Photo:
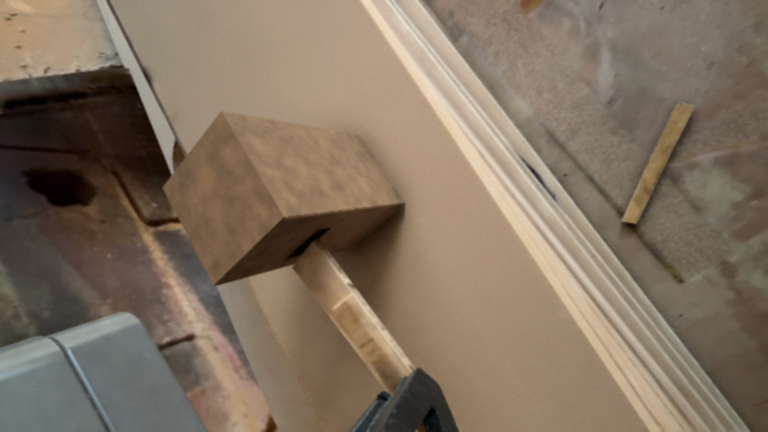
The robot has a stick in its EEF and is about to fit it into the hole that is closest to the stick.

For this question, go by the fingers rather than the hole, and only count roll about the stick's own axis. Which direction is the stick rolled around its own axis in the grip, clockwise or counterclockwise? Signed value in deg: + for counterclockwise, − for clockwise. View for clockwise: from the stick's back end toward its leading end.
3
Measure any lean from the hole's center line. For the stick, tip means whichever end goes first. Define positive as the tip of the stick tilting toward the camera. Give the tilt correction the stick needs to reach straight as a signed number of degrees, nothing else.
-2
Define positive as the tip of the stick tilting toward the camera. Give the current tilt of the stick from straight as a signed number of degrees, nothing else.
2
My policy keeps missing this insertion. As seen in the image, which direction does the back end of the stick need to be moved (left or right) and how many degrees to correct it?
Left, 7 degrees
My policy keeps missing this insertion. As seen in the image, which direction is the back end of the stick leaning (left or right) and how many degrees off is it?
Right, 7 degrees
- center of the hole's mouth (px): (307, 243)
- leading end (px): (304, 251)
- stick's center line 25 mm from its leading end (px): (343, 301)
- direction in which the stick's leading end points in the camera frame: [-0.63, -0.76, 0.15]
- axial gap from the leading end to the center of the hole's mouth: 2.0 mm
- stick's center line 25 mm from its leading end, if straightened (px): (336, 306)
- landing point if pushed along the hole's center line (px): (301, 246)
